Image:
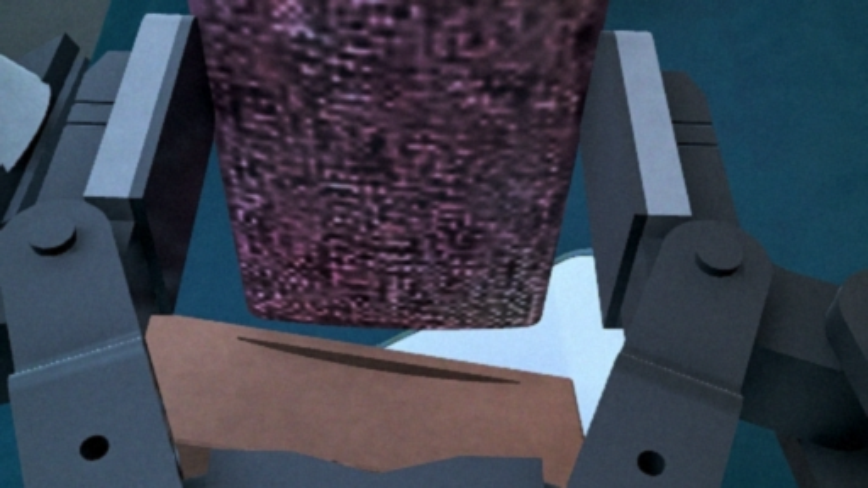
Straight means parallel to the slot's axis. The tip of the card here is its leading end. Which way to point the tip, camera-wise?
Toward the camera.
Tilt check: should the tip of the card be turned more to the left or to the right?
left
